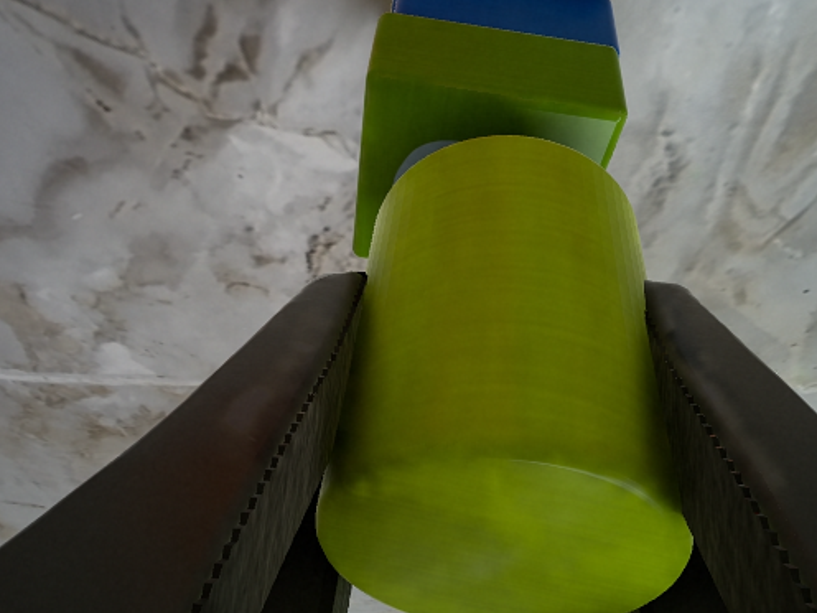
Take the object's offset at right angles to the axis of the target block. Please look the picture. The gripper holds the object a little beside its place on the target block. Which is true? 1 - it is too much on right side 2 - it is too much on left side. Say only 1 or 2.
1

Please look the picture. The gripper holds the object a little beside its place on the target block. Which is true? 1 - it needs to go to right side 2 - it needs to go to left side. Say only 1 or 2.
2

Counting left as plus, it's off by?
-3 mm

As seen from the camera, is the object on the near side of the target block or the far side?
near

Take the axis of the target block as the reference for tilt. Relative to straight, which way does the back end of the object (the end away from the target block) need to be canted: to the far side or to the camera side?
Far side

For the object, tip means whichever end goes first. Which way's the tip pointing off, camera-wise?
Away from the camera.

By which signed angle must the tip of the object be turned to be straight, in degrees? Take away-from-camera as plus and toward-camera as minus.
-5°
